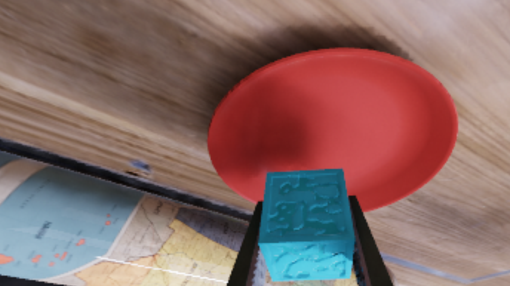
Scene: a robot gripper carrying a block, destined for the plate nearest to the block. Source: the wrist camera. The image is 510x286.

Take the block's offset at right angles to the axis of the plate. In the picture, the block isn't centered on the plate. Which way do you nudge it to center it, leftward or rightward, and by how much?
Rightward, 17 mm

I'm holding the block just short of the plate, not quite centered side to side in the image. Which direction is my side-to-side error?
Leftward.

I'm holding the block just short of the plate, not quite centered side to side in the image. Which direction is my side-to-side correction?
Rightward.

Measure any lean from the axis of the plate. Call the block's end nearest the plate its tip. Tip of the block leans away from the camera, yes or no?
Yes

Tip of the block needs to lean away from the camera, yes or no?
No

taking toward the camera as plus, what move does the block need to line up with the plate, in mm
+12 mm
